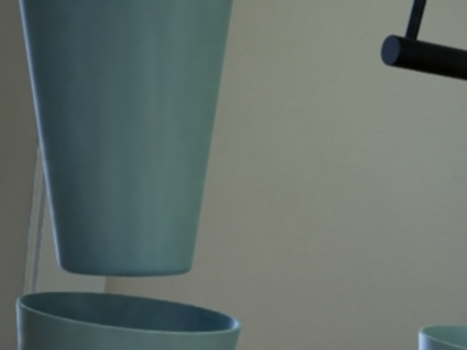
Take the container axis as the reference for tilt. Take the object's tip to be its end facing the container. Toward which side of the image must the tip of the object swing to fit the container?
Left

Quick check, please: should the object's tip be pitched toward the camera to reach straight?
No

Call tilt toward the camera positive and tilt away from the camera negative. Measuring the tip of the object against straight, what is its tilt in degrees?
+2°

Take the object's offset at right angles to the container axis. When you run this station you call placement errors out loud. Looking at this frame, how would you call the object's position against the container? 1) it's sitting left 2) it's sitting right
1

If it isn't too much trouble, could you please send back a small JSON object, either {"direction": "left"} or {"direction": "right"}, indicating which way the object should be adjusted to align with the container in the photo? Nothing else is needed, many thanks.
{"direction": "right"}

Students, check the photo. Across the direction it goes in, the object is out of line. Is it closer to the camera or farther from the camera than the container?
Farther
